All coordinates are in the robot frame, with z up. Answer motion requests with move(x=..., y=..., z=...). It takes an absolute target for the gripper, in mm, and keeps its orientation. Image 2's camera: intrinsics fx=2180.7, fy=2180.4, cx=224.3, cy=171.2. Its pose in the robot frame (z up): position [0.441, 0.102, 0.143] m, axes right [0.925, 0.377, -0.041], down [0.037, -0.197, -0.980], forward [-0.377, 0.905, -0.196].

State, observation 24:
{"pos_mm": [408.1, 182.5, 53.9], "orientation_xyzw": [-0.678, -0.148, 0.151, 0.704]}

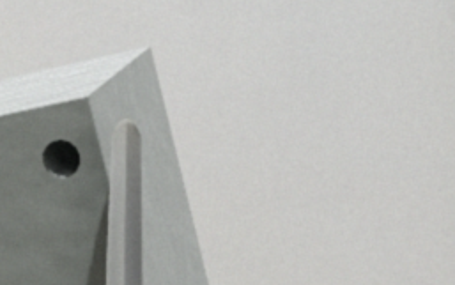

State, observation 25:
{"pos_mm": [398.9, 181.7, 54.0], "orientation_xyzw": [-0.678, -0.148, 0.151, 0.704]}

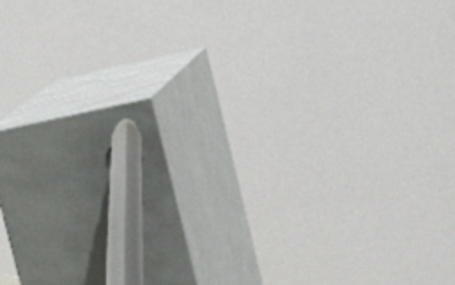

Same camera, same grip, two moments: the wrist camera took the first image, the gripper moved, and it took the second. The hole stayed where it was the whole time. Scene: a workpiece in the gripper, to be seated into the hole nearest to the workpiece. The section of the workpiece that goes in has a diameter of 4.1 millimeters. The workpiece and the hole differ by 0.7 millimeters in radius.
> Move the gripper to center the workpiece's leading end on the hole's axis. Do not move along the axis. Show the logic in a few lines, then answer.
Now at [398.9, 181.7, 54.0]
Move by [-0.7, -0.2, -5.3]
x: 398.9 - 0.7 = 398.2
y: 181.7 - 0.2 = 181.5
z: 54.0 - 5.3 = 48.7
Answer: move(x=398.2, y=181.5, z=48.7)
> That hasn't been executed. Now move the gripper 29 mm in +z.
move(x=398.9, y=181.7, z=83.0)
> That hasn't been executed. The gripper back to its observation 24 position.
move(x=408.1, y=182.5, z=53.9)
